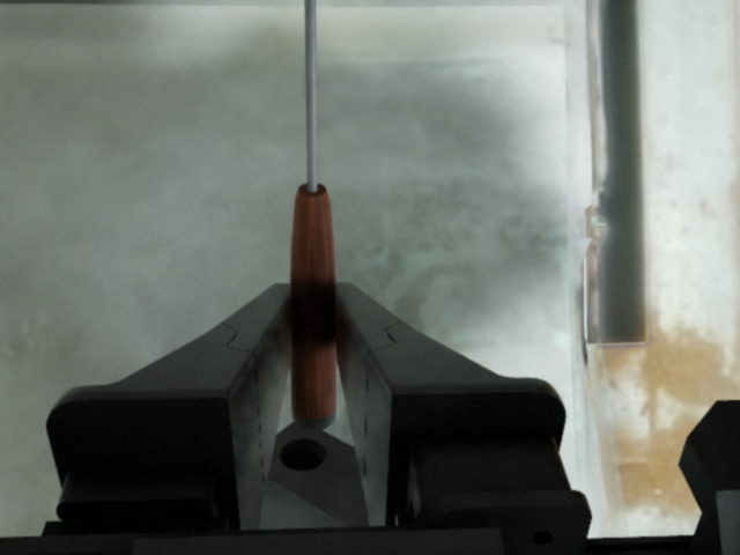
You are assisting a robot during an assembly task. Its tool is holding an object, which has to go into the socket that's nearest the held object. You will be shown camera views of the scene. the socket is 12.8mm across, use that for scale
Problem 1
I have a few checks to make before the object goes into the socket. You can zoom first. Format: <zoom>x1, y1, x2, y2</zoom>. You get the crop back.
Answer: <zoom>140, 240, 450, 550</zoom>
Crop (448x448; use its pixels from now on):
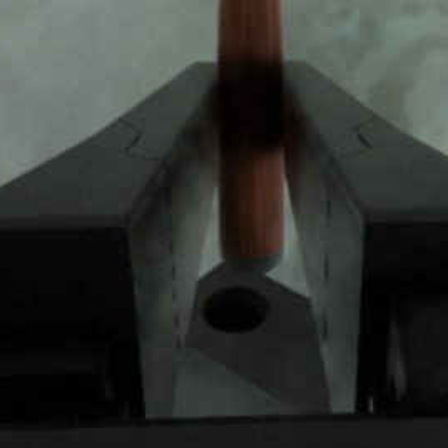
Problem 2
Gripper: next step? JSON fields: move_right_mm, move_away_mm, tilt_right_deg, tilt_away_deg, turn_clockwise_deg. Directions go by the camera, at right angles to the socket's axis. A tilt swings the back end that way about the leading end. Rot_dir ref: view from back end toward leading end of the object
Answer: {"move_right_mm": -3.2, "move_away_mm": 0.0, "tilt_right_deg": 0, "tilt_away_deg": 7, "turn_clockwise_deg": 0}
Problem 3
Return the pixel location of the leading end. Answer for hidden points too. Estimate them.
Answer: (252, 257)
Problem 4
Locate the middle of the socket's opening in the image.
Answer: (235, 309)
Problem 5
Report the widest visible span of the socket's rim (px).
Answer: 68 px
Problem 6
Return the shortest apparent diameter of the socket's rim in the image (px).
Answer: 46 px
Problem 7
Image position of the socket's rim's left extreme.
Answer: (201, 310)
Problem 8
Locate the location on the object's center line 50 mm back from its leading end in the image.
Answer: (250, 35)
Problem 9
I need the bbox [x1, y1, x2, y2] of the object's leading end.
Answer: [221, 235, 283, 280]
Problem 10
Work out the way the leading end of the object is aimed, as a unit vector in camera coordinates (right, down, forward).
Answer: [-0.03, 0.80, 0.59]
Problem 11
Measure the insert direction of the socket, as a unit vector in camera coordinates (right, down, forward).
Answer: [-0.02, 0.87, 0.50]
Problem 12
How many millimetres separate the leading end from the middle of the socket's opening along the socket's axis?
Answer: 12.4 mm
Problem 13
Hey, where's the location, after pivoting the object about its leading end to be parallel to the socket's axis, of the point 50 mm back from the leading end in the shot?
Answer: (249, 16)
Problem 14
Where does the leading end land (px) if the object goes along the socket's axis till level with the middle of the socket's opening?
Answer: (253, 308)
